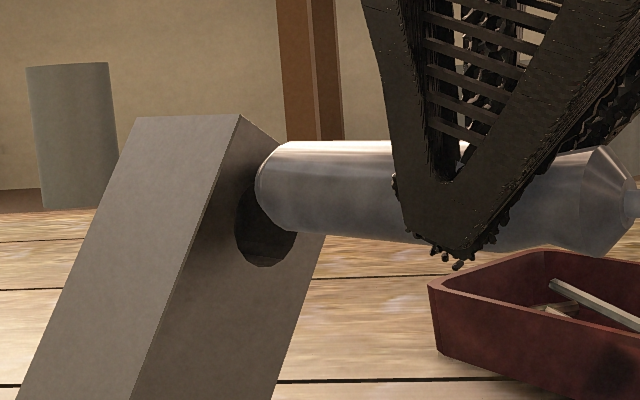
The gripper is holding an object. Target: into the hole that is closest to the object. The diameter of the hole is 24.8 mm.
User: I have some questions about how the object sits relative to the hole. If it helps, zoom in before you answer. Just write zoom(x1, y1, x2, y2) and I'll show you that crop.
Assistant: zoom(100, 30, 400, 330)
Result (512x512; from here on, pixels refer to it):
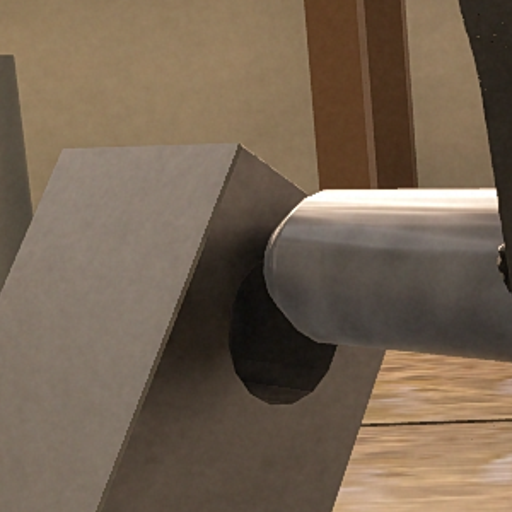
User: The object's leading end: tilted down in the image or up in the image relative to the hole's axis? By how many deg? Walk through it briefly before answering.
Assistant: Leading end at [295, 264]
30 mm back along its center line: [442, 272]
If it were straight, that would be at [441, 273]
The difference has a component of 1.5 px up in the image
At about 6.95 px/mm, that's 1.5 / 6.95 = 0.2 mm
Its rear end leans asin(0.2 / 30) = 0° that way
Final answer: 0 degrees
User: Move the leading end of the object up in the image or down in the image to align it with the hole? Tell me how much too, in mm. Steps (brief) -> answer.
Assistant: Leading end at [295, 264], hole at [286, 328]
Gap along the axis ≈ 3.0 mm
Pushed straight in, it lands at [282, 264]
Its miss has a component of 63.9 px up in the image
Scale that way ≈ 6.19 px/mm
Offset = 63.9 / 6.19 = 10.3 mm
Final answer: down, 10.3 mm
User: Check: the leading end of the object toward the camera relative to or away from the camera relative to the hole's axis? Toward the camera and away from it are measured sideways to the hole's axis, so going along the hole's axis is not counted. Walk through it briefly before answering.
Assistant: Leading end at [295, 264], hole at [286, 328]
Gap along the axis ≈ 3.0 mm
Pushed straight in, it lands at [282, 264]
Its miss has a component of 9.3 px toward the camera
Scale that way ≈ 4.45 px/mm
Offset = 9.3 / 4.45 = 2.1 mm
Final answer: toward
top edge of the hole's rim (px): [292, 251]
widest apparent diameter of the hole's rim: 155 px
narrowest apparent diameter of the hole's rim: 110 px
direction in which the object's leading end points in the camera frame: [-0.75, -0.05, 0.66]
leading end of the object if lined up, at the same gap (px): [299, 329]
